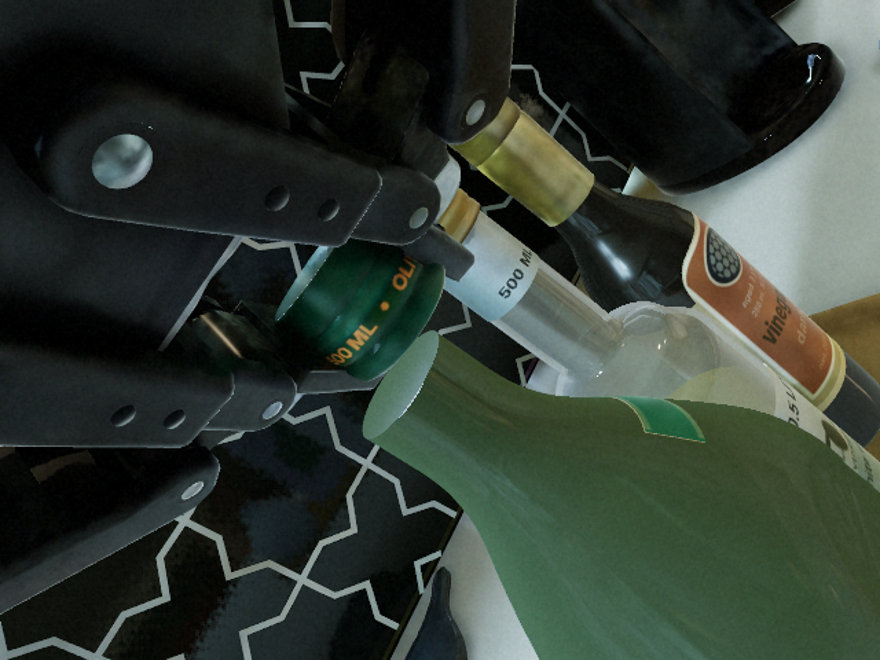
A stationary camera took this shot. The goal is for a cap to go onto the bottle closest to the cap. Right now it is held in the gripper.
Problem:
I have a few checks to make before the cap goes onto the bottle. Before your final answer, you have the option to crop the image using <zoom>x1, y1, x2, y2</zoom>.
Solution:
<zoom>270, 110, 640, 480</zoom>
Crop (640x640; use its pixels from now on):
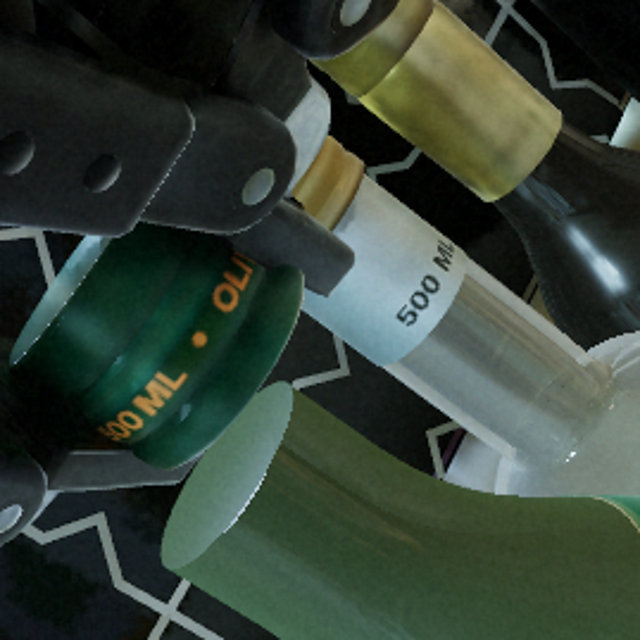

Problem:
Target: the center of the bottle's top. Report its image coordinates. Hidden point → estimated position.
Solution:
(224, 472)

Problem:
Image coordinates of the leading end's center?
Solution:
(231, 370)

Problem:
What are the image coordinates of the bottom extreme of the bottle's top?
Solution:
(162, 565)

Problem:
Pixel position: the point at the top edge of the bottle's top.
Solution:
(286, 381)

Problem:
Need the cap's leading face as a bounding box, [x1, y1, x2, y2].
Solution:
[158, 270, 310, 475]

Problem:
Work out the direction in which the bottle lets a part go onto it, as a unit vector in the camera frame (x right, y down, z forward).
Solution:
[0.78, 0.55, 0.29]

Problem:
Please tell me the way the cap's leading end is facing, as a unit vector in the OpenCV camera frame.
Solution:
[0.77, 0.55, 0.32]

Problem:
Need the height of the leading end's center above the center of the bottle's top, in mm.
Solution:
3.1 mm

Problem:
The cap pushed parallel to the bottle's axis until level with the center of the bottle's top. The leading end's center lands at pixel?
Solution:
(251, 384)

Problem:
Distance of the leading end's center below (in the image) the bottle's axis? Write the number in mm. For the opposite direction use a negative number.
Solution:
-10.7

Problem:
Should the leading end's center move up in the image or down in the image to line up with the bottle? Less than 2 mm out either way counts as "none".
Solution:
down

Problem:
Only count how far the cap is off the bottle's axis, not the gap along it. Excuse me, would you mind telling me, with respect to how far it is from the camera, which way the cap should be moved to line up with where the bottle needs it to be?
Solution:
Nearer the camera

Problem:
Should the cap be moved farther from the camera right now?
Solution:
No

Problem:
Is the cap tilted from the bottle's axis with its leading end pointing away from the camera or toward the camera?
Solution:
away

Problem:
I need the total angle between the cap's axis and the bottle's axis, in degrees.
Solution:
2°
